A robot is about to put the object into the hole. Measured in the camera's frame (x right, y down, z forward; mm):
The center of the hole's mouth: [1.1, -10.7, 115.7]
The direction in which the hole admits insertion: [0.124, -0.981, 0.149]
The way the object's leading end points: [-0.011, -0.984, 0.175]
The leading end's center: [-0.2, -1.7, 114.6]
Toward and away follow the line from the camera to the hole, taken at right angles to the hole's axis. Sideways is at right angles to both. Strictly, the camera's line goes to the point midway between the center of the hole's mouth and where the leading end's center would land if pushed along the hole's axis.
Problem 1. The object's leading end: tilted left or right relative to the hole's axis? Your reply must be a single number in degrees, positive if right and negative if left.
-7.7

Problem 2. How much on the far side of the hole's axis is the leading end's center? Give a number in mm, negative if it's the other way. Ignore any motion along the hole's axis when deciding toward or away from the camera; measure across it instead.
0.2

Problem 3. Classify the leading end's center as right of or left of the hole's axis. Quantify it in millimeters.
Left, 0.2 mm

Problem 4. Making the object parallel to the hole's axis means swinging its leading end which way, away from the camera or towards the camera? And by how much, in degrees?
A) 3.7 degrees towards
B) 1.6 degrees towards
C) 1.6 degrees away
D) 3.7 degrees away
B
